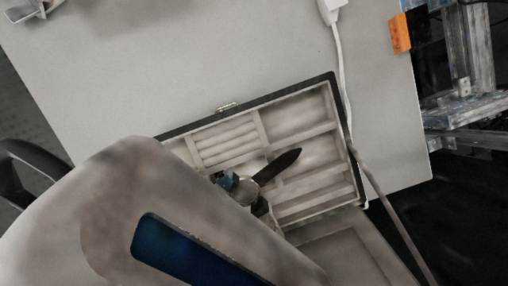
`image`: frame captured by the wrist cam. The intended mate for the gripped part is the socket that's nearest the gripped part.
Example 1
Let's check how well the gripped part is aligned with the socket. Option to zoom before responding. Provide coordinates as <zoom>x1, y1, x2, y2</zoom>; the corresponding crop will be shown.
<zoom>170, 80, 310, 220</zoom>
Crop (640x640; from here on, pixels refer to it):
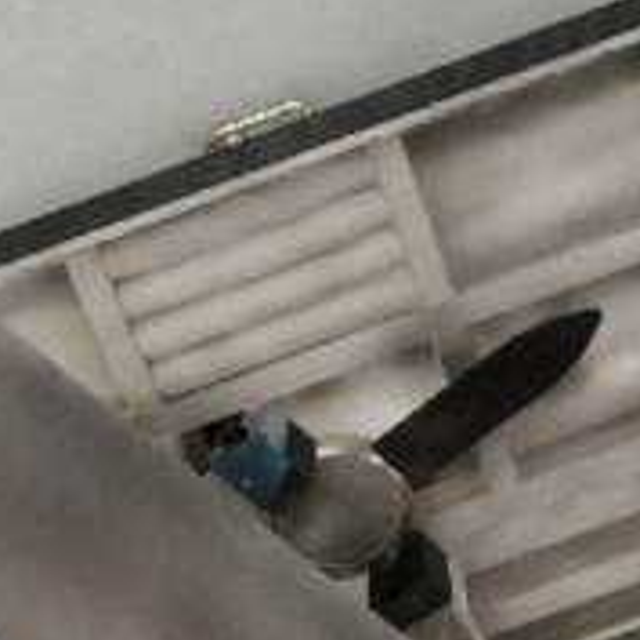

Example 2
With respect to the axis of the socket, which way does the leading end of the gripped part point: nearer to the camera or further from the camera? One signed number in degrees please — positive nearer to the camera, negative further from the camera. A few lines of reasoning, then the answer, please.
Leading end at [338, 488]
10 mm back along its center line: [338, 518]
If it were straight, that would be at [338, 508]
The difference has a component of 10.5 px further from the camera
At about 4.18 px/mm, that's 10.5 / 4.18 = 2.5 mm
Its back end leans asin(2.5 / 10) = 14° that way, so its leading end points nearer to the camera
So: 14
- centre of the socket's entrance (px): [337, 465]
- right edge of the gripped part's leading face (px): [409, 488]
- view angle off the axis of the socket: 23°
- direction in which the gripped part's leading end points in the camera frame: [-0.05, -0.41, 0.91]
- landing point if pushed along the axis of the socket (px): [339, 469]
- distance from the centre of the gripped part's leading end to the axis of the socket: 1.0 mm
